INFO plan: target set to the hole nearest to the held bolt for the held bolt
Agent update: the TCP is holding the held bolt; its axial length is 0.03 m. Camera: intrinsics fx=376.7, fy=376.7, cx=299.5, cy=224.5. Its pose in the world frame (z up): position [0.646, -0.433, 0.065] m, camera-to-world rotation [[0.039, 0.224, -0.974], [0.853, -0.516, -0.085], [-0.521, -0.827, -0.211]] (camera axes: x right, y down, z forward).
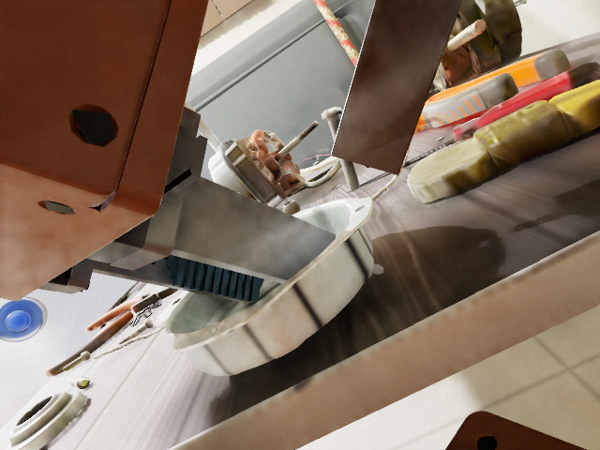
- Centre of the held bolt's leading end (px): (355, 189)
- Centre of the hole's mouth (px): (360, 208)
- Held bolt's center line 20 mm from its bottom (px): (338, 136)
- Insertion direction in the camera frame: [0.52, 0.83, 0.21]
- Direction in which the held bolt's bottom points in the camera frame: [0.33, 0.91, 0.27]
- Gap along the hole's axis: 7 mm
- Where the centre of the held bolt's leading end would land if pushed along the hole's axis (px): (364, 204)
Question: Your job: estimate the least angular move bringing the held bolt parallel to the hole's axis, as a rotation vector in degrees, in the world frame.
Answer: [12, -3, 0]
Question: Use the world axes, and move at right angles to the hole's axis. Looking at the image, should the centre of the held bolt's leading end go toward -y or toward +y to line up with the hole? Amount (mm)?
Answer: 2 mm -y
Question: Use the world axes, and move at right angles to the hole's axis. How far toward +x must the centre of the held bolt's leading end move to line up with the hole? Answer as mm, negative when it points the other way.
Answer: 2
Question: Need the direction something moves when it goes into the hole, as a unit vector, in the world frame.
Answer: [0.00, 0.00, -1.00]
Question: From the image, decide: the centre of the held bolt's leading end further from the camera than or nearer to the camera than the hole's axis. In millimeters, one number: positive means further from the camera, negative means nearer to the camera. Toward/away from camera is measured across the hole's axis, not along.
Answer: 2
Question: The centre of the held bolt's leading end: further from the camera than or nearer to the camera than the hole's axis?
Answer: Further
